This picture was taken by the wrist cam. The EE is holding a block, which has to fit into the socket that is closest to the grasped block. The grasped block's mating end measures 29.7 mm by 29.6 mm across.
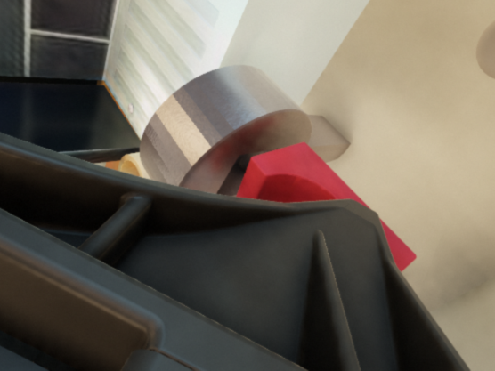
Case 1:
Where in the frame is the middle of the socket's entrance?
(249, 174)
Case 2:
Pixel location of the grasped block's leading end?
(268, 172)
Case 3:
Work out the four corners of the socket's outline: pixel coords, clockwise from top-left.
(239, 155), (285, 147), (256, 188), (211, 202)
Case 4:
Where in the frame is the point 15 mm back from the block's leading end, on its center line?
(289, 198)
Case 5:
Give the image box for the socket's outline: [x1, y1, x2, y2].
[211, 147, 285, 202]
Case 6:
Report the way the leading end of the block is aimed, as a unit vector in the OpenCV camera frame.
[-0.58, -0.68, 0.45]
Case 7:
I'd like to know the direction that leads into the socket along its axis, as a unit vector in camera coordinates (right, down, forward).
[-0.59, -0.70, 0.39]
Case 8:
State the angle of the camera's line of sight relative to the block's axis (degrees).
65°
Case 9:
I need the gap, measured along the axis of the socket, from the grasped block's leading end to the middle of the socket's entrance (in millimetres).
9 mm
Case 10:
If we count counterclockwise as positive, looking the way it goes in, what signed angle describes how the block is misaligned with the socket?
11°
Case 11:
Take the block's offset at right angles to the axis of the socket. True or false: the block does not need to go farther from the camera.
False
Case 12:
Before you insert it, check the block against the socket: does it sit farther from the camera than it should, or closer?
Closer
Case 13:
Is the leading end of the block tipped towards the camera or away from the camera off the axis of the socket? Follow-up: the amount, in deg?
Away, 4°
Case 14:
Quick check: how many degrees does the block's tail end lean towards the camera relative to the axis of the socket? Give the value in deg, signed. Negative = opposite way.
4
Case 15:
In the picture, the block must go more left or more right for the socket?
More left
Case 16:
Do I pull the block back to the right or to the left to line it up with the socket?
left
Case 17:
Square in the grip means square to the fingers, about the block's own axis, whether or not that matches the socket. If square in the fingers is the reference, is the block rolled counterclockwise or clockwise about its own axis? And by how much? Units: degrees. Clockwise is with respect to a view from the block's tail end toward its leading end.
Counterclockwise, 9°
